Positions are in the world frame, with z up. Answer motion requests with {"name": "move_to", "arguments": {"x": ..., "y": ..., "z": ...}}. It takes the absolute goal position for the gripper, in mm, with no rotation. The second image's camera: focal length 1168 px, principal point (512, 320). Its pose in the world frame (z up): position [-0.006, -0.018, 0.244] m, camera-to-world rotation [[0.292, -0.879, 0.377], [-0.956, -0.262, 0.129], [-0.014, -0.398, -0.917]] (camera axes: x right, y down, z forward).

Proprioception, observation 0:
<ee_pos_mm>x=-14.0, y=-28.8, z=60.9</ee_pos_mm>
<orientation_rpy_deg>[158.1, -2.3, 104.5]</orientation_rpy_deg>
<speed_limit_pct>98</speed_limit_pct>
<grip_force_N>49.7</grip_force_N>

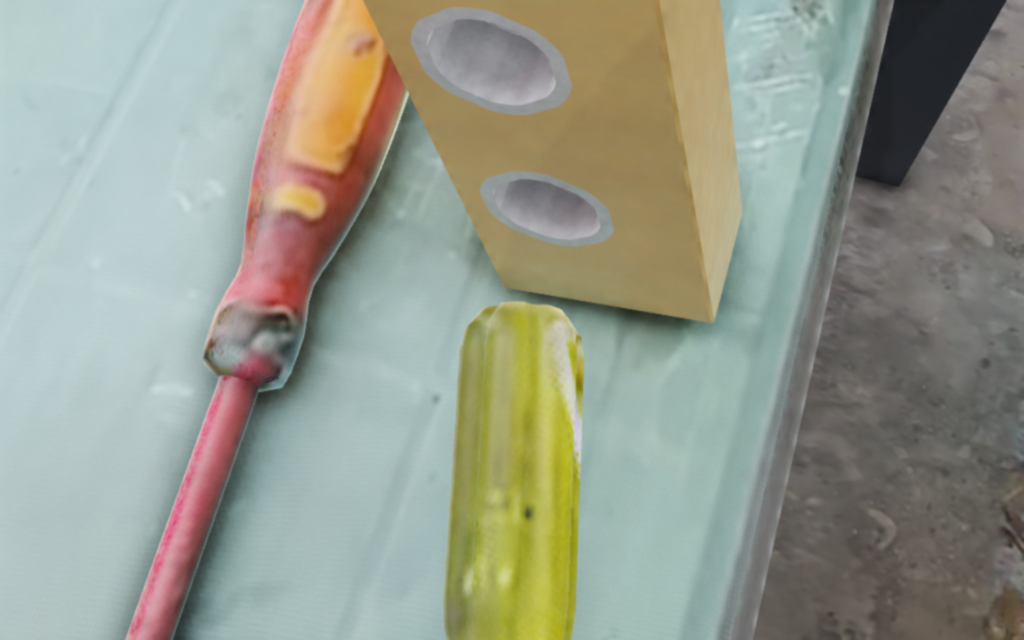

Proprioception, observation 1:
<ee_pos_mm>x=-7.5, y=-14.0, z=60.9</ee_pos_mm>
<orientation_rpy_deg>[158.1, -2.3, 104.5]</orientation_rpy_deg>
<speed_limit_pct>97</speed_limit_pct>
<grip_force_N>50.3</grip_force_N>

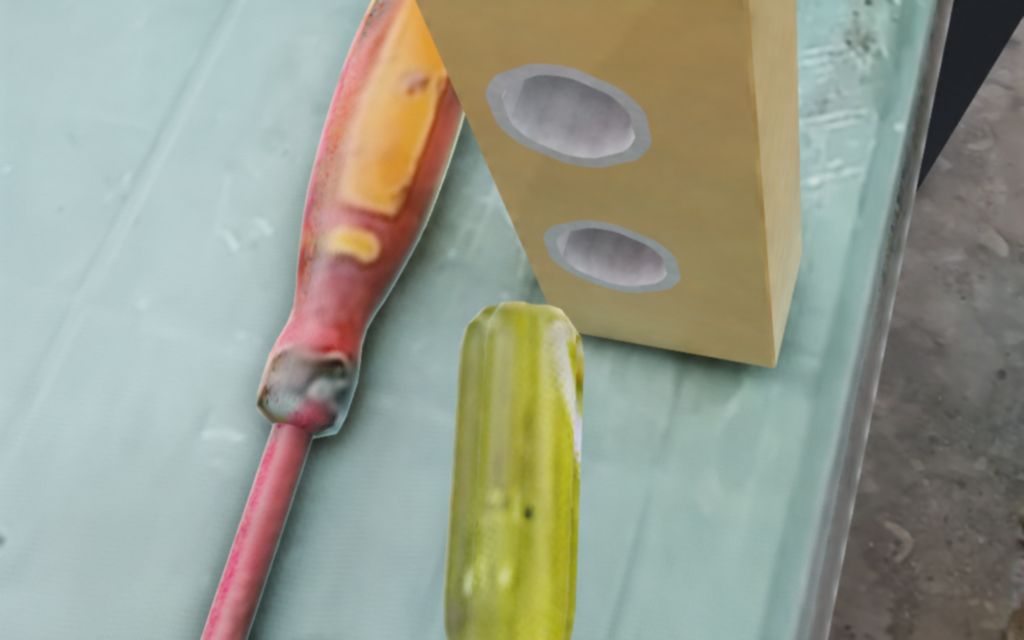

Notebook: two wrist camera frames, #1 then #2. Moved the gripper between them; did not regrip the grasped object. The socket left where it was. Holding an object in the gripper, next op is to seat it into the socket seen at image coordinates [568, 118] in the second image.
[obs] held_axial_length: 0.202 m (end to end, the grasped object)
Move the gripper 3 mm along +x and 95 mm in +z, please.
{"name": "move_to", "arguments": {"x": -4.5, "y": -14.0, "z": 155.9}}
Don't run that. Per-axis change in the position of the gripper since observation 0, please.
x=6.5, y=14.8, z=0.0
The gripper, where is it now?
x=-7.5, y=-14.0, z=60.9
